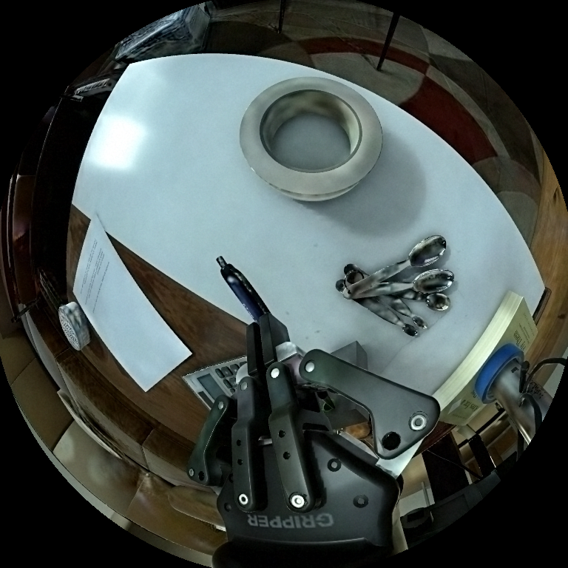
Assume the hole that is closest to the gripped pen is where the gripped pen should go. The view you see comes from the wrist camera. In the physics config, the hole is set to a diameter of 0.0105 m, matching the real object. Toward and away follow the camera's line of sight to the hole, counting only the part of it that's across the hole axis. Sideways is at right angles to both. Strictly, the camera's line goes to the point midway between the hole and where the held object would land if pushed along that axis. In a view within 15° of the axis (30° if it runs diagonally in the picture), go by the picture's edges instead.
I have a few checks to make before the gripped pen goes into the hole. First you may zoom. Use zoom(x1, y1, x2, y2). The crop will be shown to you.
zoom(310, 360, 410, 460)
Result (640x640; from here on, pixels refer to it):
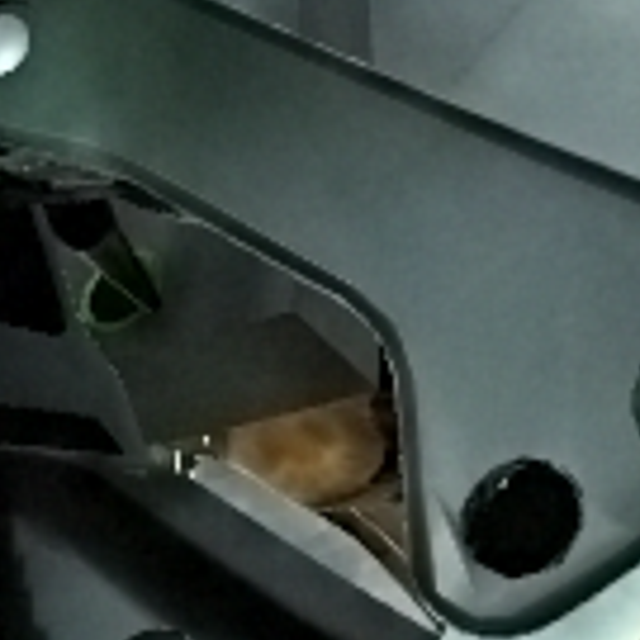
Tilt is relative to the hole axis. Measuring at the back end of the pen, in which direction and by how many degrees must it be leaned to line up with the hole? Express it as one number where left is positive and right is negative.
+6.3°
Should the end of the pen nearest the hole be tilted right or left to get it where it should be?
right
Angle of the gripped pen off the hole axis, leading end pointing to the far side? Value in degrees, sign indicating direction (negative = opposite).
-3.2
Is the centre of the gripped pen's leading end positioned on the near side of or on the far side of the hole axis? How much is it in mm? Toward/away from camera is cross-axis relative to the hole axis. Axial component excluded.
near side, 7.9 mm
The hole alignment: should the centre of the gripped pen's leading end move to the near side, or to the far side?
far side
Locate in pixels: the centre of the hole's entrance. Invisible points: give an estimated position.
(121, 289)
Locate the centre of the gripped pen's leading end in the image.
(157, 308)
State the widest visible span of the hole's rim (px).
80 px
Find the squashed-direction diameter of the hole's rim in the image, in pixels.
51 px
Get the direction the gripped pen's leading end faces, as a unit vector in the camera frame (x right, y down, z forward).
[0.58, 0.81, 0.05]
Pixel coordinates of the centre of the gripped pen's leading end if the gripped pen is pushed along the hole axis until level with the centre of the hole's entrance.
(158, 309)
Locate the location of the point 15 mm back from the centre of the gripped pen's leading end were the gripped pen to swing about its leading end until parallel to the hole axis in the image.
(91, 250)
